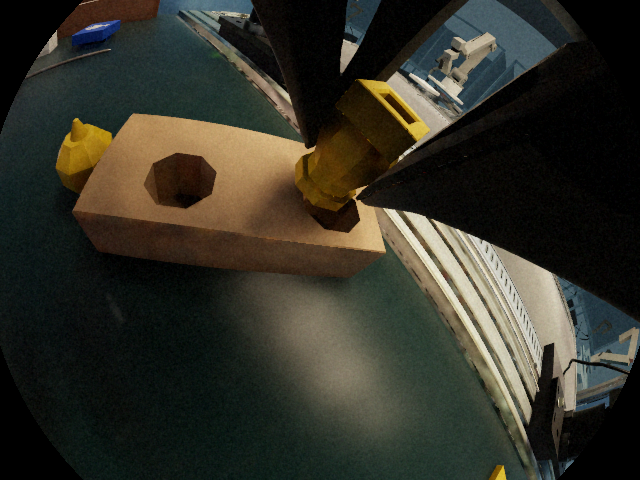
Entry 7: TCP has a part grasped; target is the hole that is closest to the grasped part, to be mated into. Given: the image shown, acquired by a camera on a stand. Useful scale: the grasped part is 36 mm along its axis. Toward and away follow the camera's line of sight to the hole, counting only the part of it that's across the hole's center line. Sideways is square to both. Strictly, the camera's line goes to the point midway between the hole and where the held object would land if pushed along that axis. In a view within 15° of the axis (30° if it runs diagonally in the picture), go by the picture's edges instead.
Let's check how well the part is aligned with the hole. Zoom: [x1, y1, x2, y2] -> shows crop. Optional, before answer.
[210, 70, 450, 310]
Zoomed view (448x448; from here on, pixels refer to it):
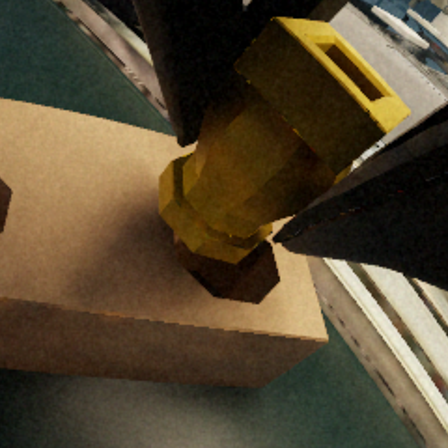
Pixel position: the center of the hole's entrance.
(228, 251)
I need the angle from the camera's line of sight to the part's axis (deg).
50
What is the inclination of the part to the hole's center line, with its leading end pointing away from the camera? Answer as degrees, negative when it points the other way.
+1
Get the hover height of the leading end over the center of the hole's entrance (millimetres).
6.8
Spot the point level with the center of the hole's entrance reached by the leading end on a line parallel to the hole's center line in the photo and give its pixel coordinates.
(193, 235)
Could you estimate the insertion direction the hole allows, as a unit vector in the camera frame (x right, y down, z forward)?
[-0.43, 0.48, 0.77]
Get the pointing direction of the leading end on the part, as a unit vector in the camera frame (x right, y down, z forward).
[-0.52, 0.39, 0.76]
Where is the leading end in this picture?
(209, 212)
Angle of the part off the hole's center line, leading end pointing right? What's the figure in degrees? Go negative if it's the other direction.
-7
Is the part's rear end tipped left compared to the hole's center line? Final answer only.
No
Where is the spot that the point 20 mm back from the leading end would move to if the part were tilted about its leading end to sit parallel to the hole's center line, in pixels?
(267, 127)
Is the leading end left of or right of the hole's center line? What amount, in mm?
7.1 mm left
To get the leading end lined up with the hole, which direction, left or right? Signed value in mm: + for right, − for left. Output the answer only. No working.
+7.1
